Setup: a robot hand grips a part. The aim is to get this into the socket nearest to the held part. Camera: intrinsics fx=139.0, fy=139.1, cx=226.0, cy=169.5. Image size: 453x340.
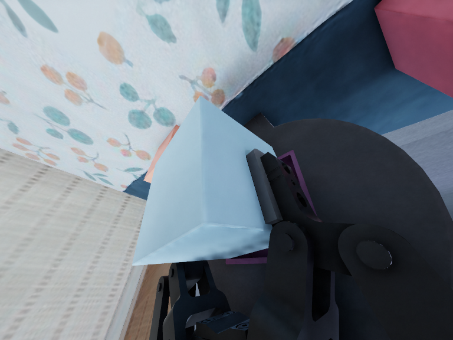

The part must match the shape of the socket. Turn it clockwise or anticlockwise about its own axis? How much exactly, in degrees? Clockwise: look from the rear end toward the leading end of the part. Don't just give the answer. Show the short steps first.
Across its leading end, its midline runs from (243, 168) to (264, 249)
Matched to the socket, that would run from (246, 166) to (259, 250)
So it's rolled about 7° anticlockwise
Answer: Clockwise, 7°
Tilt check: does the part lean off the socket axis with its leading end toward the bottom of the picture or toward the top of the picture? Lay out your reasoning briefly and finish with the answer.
Leading end at (251, 201)
50 mm back along its center line: (199, 186)
If it were straight, that would be at (202, 176)
The difference has a component of 10.1 px toward the bottom of the picture
At about 1.6 px/mm, that's 10.1 / 1.6 = 6.3 mm
Its rear end leans asin(6.3 / 50) = 7° that way, so its leading end points toward the top of the picture
Answer: Up
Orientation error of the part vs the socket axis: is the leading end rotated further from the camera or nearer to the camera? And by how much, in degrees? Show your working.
If it were straight, the part would be seen about 43° from end-on
It's seen about 41° from end-on
Its rear end leans 43 - 41 = 2° nearer to the camera, so its leading end points further from the camera
Answer: Further, 2°
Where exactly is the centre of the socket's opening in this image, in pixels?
(259, 206)
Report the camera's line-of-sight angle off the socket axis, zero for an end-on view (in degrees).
40°
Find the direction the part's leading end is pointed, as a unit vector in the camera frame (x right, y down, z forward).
[0.76, 0.31, 0.57]
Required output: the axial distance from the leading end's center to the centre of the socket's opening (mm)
11.7 mm
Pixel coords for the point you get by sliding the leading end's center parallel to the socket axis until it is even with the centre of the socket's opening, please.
(260, 205)
